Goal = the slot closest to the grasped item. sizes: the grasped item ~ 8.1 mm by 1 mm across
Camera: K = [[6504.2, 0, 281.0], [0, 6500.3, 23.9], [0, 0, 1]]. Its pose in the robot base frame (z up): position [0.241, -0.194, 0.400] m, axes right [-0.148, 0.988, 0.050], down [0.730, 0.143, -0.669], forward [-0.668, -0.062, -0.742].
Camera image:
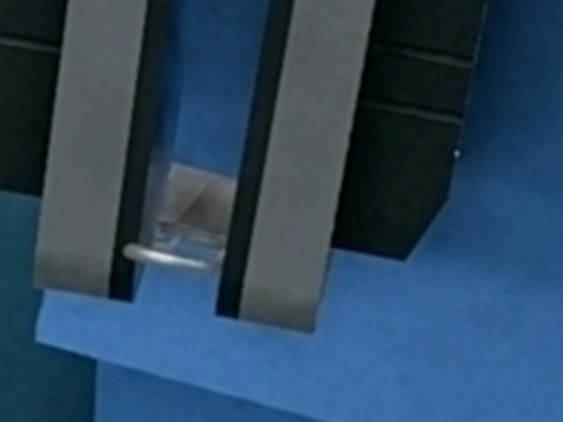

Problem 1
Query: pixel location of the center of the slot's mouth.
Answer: (240, 219)

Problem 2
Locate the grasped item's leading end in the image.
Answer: (204, 235)

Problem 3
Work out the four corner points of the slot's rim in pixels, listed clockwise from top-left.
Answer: (168, 167), (326, 210), (312, 272), (155, 229)

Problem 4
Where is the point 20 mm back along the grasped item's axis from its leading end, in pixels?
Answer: (185, 252)

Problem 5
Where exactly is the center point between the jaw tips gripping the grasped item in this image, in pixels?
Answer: (205, 159)

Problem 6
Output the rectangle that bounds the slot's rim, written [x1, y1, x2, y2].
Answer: [155, 167, 326, 272]

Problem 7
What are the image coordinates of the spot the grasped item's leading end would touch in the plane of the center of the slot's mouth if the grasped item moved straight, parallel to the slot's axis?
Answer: (238, 196)

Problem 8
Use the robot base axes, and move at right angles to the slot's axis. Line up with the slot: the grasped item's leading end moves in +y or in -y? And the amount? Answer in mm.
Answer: 0.4 mm +y

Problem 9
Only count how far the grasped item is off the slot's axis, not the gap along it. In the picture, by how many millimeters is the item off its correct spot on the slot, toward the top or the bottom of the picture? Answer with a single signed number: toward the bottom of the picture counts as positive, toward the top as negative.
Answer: -1.7 mm

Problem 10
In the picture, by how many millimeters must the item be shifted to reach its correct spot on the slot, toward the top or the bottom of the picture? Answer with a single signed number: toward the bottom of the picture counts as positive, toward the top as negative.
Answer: +1.7 mm

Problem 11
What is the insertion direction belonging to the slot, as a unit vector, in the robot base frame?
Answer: [-0.83, 0.12, -0.54]

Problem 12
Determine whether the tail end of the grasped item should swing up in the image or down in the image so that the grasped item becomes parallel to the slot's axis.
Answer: Down

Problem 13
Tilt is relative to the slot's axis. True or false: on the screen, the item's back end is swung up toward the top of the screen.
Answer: True

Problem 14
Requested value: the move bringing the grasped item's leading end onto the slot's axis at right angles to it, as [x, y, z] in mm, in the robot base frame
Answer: [1.0, 0.4, -1.4]

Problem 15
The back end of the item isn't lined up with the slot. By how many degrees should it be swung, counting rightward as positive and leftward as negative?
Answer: -9°

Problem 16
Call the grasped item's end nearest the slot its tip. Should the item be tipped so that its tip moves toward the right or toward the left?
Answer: Its tip should move toward the right.

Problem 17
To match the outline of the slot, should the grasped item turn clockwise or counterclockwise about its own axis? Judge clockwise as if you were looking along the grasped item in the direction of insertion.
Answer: Clockwise

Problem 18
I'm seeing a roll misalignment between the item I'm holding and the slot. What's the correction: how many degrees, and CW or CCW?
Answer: 3° CW
